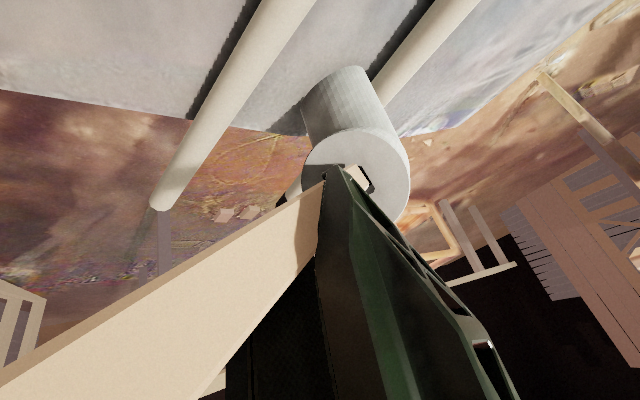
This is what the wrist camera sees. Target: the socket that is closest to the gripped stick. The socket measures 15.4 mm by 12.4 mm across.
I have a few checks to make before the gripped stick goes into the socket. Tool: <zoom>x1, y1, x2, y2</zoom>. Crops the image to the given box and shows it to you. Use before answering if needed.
<zoom>280, 140, 390, 250</zoom>
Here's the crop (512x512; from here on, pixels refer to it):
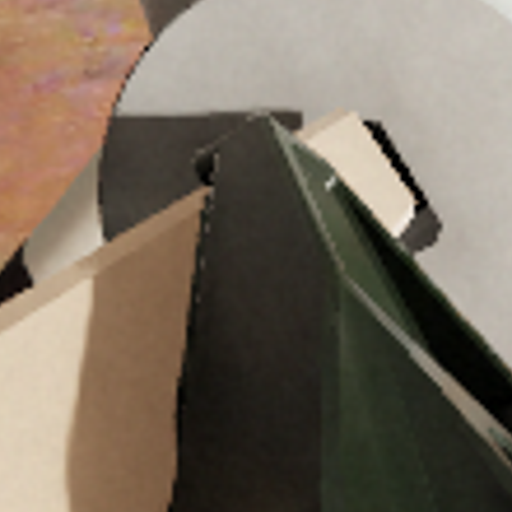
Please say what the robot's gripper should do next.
Tilt the gripped stick's tail end 2.4° to the right and 2.3° toward the bottom of the picture, pivoting on its leading end. Twist it 4.0° clockwise, as seen from its tail end. Move the gripped stick 1 mm to the right and 2 mm toward the bottom of the picture. Then slide it straight in.
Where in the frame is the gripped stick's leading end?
x=317, y=201
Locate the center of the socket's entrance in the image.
x=335, y=217
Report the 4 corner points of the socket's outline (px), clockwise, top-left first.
x=226, y=199, x=373, y=111, x=449, y=236, x=299, y=315
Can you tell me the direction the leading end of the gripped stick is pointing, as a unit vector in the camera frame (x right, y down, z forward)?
[0.34, -0.26, 0.90]
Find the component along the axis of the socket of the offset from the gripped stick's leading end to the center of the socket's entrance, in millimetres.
2
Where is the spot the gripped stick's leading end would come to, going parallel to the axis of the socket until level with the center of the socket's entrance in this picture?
x=323, y=194
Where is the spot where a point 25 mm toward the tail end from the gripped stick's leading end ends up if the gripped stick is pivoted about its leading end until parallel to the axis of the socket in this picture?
x=241, y=293
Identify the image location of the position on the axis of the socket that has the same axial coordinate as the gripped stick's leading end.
x=329, y=224
